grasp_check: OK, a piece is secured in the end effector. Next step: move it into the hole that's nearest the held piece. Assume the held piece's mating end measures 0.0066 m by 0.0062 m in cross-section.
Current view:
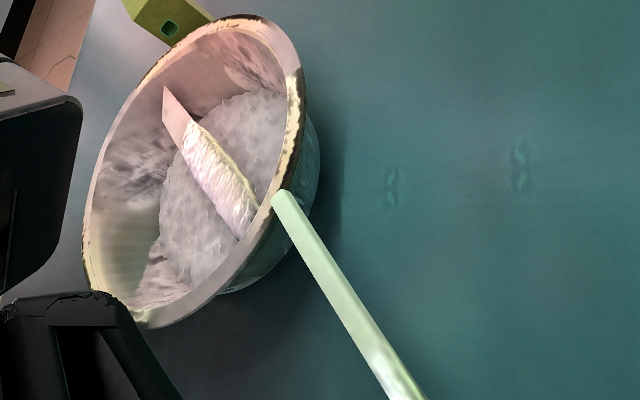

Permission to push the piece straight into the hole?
Not yet. Shift the piece 0.0022 m right and 0.0057 m down in the image. Then push it straight in.
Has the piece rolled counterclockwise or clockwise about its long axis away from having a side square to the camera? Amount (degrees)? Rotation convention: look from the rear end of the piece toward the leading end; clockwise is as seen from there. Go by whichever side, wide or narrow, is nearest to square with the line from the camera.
22.4 deg counterclockwise
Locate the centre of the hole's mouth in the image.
(169, 28)
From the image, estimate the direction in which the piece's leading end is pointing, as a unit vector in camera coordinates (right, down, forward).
[-0.48, -0.64, 0.61]
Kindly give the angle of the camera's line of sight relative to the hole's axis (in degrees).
25.1
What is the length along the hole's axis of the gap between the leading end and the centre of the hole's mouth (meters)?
0.1433
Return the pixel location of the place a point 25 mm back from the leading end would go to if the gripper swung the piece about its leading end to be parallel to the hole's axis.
(318, 254)
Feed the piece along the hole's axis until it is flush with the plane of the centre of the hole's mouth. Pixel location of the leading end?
(162, 18)
